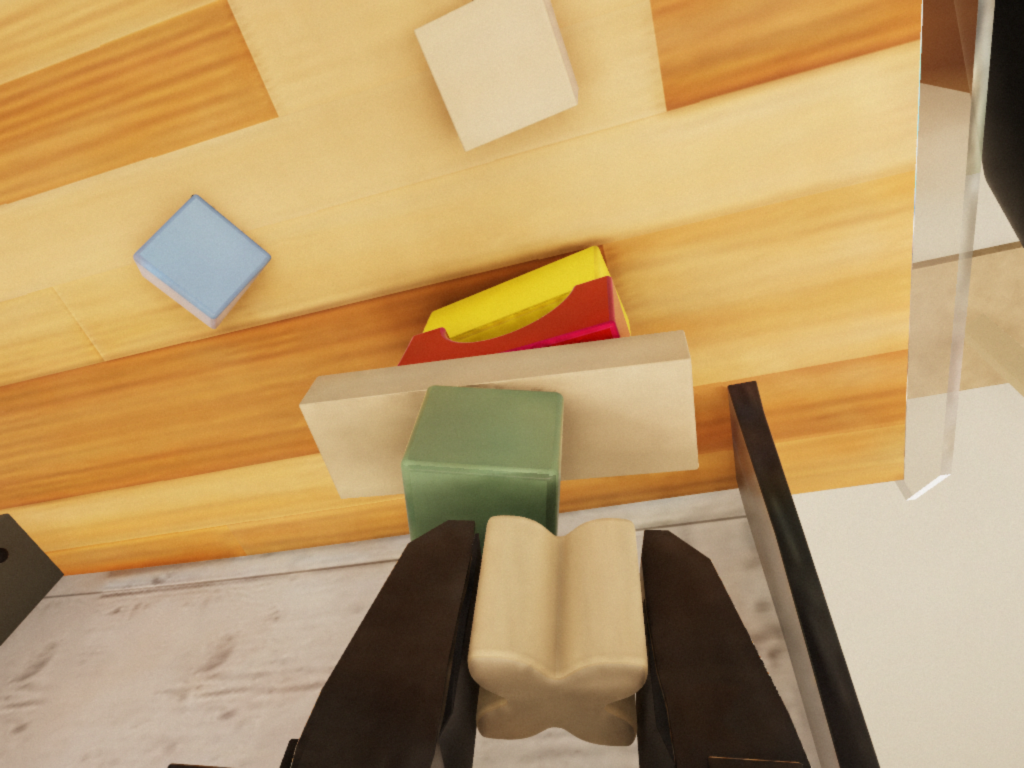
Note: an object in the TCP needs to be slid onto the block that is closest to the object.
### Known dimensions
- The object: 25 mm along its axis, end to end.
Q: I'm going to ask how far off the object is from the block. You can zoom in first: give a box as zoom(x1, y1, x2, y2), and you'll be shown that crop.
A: zoom(380, 228, 920, 768)
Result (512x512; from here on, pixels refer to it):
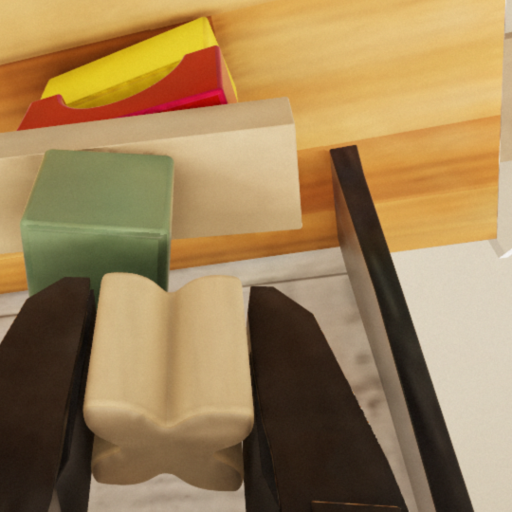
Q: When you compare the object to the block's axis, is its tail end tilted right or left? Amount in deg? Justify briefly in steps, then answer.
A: Leading end at (170,315)
20 mm back along its center line: (167,420)
If it were straight, that would be at (165,414)
The difference has a component of 3.4 px right
At about 6.43 px/mm, that's 3.4 / 6.43 = 0.5 mm
Its tail end leans asin(0.5 / 20) = 1° that way, so its leading end points left
So: Right, 1°
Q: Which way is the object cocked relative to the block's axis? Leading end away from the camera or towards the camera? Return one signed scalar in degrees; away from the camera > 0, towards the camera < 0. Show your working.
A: If it were straight, the object would be seen about 48° from end-on
It's seen about 53° from end-on
Its tail end leans 53 - 48 = 5° away from the camera, so its leading end points towards the camera
So: -5
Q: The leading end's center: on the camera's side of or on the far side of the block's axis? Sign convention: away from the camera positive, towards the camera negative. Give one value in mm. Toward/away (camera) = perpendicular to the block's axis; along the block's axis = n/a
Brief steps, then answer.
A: Leading end at (170,315), block at (95,285)
Gap along the axis ≈ 8.9 mm
Pushed straight on, it lands at (172,280)
Its miss has a component of 15.2 px towards the camera
Scale that way ≈ 3.64 px/mm
Offset = 15.2 / 3.64 = 4.2 mm
So: -4.2
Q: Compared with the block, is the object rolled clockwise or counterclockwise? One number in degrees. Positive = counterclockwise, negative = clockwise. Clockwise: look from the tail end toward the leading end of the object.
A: 1
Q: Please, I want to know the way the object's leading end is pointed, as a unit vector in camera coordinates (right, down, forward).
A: [0.08, -0.60, 0.79]
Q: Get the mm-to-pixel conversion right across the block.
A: 5.0
